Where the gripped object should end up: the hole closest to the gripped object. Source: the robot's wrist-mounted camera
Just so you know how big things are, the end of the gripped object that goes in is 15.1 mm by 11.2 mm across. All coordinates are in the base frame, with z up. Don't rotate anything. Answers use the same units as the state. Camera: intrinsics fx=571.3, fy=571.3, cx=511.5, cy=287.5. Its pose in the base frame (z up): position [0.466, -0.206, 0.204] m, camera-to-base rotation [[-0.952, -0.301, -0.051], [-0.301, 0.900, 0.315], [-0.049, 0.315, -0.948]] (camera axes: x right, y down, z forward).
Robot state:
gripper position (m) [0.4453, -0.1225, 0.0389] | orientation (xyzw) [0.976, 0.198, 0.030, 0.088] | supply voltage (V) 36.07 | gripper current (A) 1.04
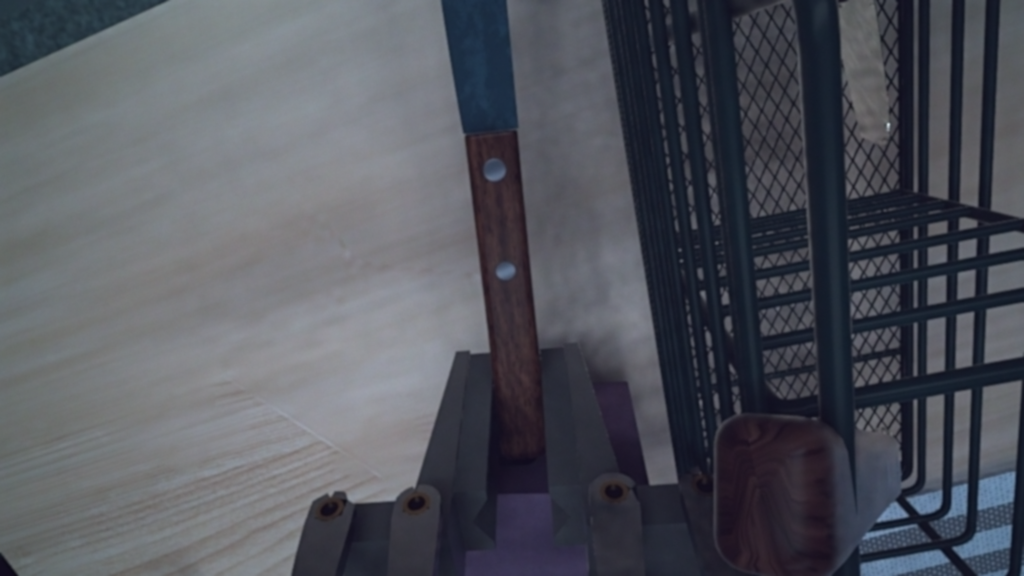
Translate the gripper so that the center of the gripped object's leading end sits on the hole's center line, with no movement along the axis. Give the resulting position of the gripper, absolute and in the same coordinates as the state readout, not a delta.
[0.4503, -0.1204, 0.0370]
